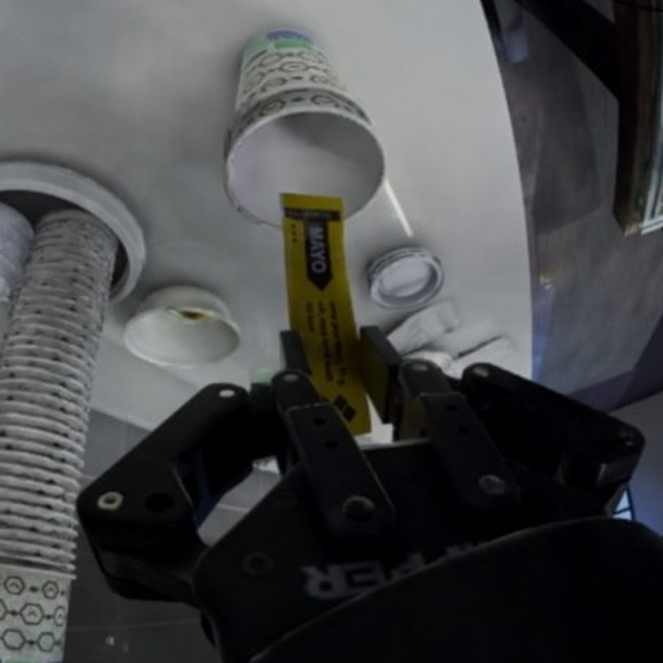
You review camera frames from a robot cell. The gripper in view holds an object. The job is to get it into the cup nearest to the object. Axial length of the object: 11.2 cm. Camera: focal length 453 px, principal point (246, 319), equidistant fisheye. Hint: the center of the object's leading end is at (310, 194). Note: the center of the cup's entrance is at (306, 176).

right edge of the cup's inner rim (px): (383, 164)
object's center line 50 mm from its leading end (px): (322, 290)
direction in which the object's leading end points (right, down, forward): [-0.03, -0.92, 0.39]
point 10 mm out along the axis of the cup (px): (309, 189)
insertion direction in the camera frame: [-0.04, -0.85, 0.52]
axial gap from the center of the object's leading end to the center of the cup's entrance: 31.7 mm
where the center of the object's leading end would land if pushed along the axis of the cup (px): (302, 153)
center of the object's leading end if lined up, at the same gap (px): (314, 218)
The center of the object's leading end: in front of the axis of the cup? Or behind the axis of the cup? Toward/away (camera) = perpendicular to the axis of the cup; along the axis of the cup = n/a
in front
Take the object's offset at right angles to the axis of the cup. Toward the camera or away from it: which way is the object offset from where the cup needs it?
Toward
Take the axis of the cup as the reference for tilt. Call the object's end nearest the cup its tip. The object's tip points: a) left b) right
b
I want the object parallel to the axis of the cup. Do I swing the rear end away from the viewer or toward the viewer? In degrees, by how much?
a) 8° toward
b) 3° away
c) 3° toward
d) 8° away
a
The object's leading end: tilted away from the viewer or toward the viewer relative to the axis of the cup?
toward
